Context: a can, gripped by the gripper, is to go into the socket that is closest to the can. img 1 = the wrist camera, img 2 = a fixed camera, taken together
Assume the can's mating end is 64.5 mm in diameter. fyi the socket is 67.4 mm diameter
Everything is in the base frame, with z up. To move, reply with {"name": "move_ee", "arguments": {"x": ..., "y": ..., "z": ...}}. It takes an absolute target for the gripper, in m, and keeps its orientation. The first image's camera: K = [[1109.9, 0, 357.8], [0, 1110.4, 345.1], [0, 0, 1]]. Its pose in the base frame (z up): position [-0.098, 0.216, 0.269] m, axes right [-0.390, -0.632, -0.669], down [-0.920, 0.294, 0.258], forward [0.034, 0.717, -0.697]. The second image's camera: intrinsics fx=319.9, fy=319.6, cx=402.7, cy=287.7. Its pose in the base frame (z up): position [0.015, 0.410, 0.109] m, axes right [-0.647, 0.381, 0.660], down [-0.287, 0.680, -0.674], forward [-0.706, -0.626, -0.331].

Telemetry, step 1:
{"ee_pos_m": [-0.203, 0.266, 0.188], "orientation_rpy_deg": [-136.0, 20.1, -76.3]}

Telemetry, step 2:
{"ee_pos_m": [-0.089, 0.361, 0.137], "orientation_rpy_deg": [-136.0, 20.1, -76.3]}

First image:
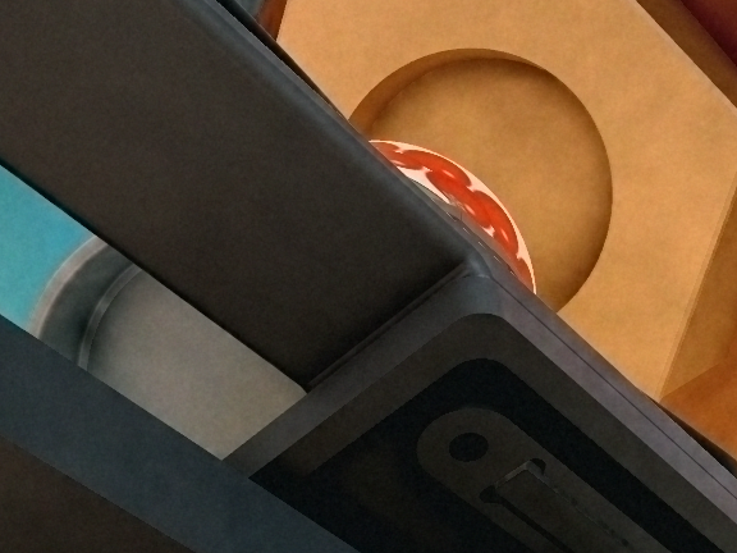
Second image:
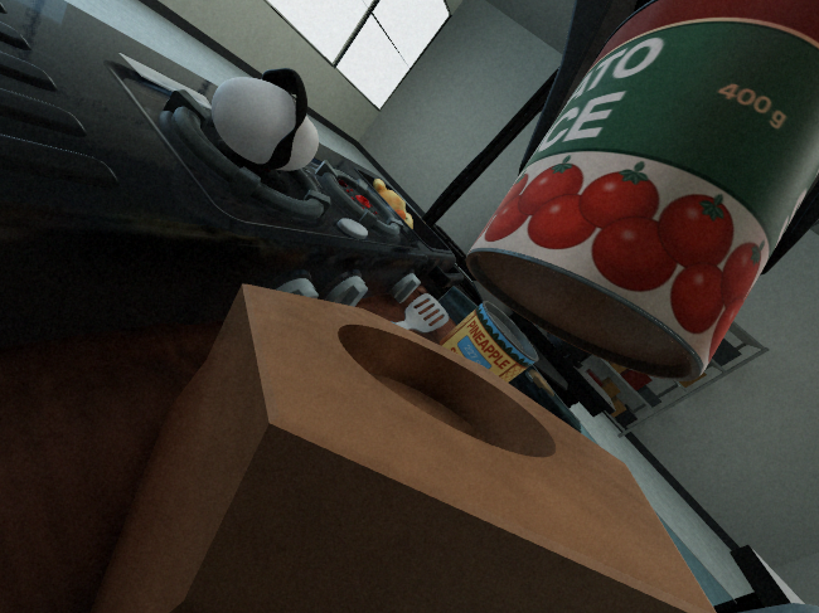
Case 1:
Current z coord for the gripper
0.137
